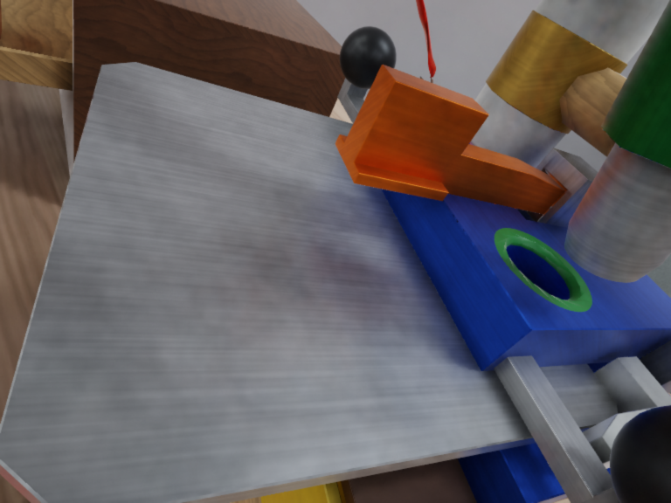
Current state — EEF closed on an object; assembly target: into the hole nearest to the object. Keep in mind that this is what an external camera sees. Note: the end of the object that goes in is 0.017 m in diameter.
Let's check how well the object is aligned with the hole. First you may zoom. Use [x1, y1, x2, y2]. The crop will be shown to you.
[371, 90, 671, 390]
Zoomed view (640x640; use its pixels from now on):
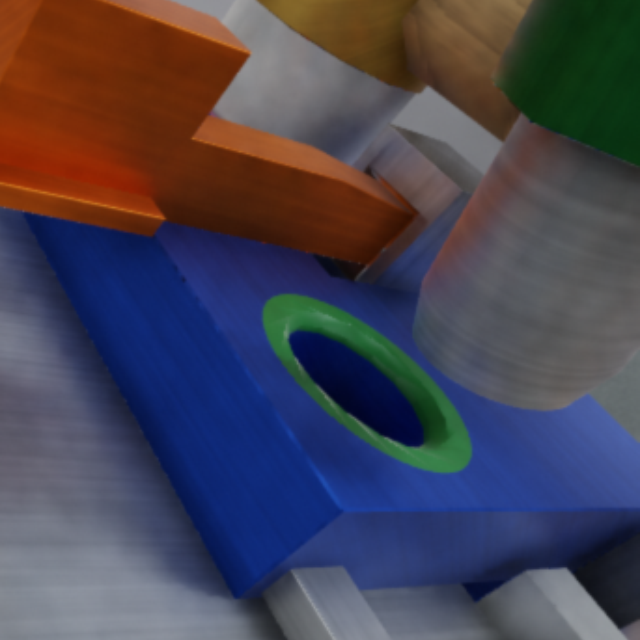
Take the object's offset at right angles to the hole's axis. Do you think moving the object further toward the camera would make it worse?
Yes
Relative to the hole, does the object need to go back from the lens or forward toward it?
Back from the lens, 8.4 mm.
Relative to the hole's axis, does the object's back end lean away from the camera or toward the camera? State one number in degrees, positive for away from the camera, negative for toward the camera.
-10
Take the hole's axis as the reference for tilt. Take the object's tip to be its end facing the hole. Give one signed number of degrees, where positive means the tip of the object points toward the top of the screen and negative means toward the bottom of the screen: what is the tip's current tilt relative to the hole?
-13
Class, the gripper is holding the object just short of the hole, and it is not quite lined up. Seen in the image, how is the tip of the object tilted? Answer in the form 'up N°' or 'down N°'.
down 13°
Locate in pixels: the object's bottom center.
(490, 360)
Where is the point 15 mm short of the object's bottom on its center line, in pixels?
(586, 223)
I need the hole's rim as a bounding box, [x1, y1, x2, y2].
[290, 315, 441, 445]
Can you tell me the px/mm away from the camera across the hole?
3.6
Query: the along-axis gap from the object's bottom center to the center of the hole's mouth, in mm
12.6
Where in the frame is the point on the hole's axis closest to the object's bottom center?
(450, 296)
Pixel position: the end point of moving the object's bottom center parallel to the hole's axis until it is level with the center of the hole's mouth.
(393, 443)
